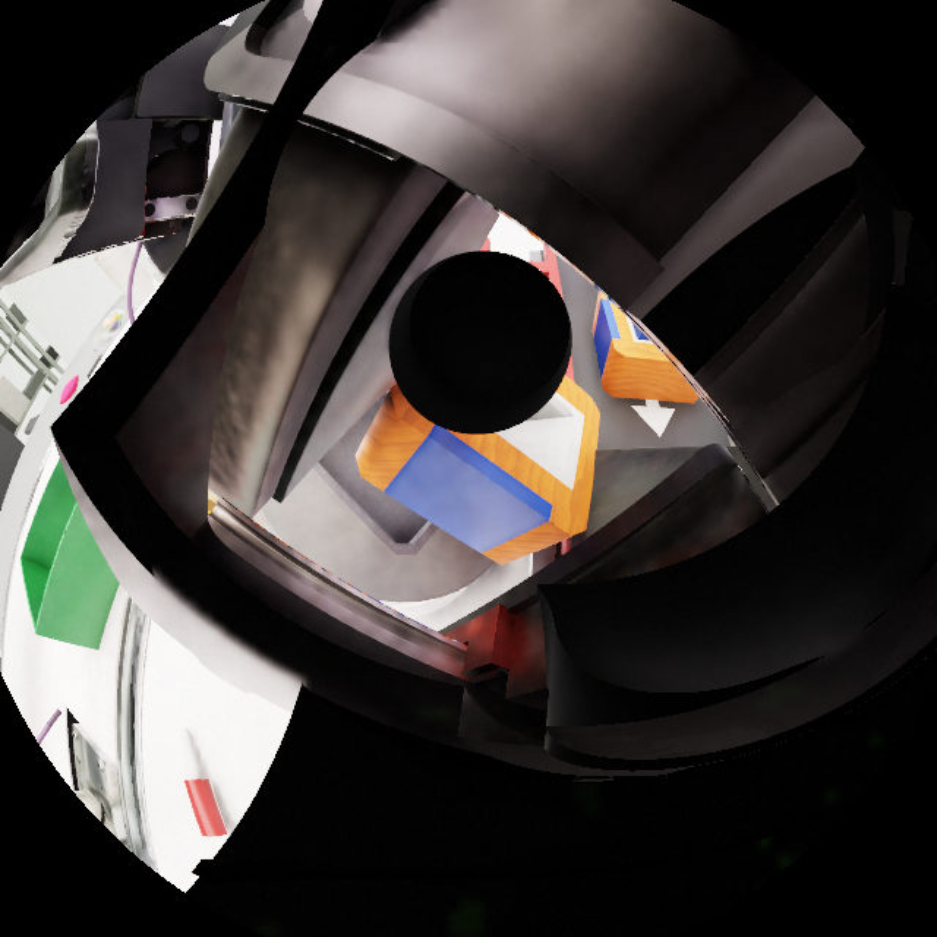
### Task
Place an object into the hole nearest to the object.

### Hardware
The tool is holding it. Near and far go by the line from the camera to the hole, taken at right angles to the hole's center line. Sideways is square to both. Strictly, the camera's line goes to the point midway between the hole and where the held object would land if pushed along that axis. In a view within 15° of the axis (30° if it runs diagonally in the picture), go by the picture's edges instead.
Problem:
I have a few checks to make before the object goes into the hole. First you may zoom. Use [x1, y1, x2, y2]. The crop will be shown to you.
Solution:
[250, 300, 650, 700]
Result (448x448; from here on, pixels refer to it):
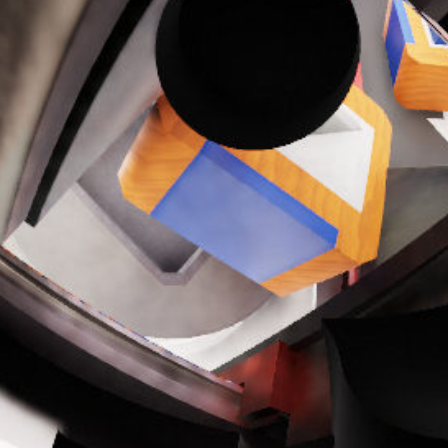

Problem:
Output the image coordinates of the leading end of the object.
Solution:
(242, 172)

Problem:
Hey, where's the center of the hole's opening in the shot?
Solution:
(164, 167)

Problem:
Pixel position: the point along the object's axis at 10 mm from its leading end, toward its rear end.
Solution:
(259, 156)

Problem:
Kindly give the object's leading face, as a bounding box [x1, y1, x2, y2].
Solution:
[107, 65, 333, 305]

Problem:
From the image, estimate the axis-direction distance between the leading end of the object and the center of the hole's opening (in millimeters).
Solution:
31 mm

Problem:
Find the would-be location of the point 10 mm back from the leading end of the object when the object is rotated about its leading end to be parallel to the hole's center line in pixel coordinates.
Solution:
(260, 155)

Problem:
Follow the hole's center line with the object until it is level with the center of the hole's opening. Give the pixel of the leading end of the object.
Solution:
(199, 213)

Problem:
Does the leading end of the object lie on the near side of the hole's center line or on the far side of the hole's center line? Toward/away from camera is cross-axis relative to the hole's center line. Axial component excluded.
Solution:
near side

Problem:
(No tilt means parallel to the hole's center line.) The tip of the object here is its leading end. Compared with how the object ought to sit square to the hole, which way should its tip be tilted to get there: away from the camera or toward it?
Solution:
Toward it

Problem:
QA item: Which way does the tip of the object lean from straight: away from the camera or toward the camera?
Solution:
The tip leans 3° away from the camera.

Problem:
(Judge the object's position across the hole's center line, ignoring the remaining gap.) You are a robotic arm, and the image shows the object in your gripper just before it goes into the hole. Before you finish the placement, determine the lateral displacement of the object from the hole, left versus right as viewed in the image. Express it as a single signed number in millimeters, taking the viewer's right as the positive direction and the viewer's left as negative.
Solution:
+21 mm

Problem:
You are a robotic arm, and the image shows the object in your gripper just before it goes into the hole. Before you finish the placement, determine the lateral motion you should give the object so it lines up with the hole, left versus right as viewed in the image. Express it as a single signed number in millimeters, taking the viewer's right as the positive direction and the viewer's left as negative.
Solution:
-21 mm

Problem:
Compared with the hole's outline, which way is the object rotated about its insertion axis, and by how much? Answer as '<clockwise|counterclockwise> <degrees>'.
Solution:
counterclockwise 14

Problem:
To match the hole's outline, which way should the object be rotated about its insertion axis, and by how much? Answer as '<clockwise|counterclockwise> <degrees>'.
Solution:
clockwise 14

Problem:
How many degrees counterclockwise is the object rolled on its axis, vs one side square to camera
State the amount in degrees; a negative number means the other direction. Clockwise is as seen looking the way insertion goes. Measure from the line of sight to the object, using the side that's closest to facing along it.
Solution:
16
